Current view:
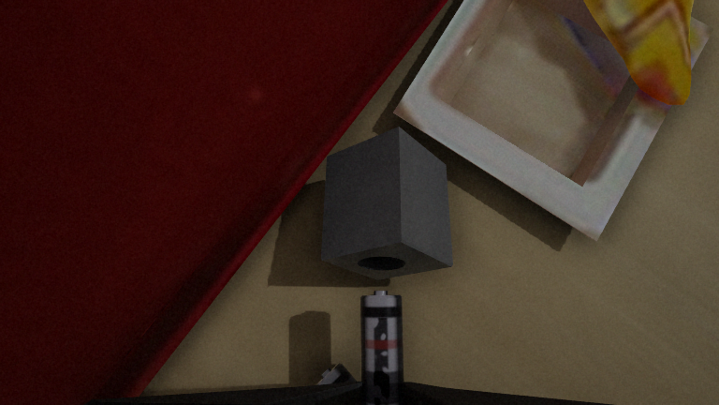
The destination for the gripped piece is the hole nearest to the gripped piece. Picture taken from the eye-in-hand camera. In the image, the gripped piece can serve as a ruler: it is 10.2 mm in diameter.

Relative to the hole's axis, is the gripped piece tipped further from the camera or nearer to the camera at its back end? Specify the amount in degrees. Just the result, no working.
15.2° further
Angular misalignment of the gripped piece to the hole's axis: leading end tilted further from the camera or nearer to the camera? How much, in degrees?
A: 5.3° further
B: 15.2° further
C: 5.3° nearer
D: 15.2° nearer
D
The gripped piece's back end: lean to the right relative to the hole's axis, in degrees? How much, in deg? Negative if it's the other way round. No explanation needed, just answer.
1.0
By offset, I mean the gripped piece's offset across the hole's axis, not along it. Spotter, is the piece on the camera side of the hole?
Yes
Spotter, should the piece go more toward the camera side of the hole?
No
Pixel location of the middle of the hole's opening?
(381,263)
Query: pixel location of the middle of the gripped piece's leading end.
(380,290)
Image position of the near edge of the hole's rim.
(381,256)
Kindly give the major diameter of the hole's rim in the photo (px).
48
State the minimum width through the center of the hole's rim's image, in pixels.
14
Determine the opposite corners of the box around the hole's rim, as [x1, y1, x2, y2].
[357, 256, 405, 270]
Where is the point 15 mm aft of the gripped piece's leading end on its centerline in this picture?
(382,354)
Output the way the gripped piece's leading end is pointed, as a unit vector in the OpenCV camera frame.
[-0.01, -0.99, 0.16]
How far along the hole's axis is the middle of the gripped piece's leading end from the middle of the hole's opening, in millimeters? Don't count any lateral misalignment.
7.9 mm
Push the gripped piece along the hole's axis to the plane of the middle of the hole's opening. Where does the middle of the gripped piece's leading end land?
(380,259)
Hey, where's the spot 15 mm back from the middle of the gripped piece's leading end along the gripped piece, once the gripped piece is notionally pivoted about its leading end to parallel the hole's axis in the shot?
(380,355)
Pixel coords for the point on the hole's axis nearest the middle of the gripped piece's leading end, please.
(381,293)
